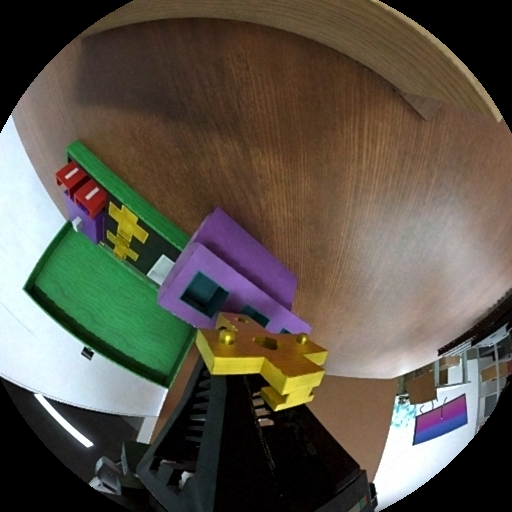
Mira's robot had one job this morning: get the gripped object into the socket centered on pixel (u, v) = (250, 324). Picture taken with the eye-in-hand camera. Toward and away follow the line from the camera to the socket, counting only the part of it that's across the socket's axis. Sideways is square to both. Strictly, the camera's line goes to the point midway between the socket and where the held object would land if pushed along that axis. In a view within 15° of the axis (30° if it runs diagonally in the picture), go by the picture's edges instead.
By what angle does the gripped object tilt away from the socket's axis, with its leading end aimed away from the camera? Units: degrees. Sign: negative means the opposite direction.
-1
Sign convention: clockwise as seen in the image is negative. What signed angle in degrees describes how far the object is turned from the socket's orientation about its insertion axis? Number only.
22
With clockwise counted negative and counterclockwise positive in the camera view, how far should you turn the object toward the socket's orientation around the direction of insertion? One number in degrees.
-22°
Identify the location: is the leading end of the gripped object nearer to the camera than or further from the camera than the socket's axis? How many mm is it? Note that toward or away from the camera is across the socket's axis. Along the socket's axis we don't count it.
Nearer, 11.0 mm
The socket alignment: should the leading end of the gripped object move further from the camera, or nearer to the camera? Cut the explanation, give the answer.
Further
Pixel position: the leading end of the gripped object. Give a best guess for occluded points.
(230, 324)
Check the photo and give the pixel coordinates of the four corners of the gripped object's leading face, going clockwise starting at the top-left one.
(219, 311), (247, 314), (241, 336), (213, 334)
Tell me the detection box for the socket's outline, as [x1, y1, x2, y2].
[229, 304, 270, 342]
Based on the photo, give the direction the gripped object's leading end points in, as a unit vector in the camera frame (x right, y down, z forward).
[-0.47, -0.08, 0.88]
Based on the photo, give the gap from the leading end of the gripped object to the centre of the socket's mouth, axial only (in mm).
3.0 mm
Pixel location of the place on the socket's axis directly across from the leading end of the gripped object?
(253, 326)
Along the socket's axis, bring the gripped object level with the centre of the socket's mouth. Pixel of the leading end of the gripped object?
(228, 322)
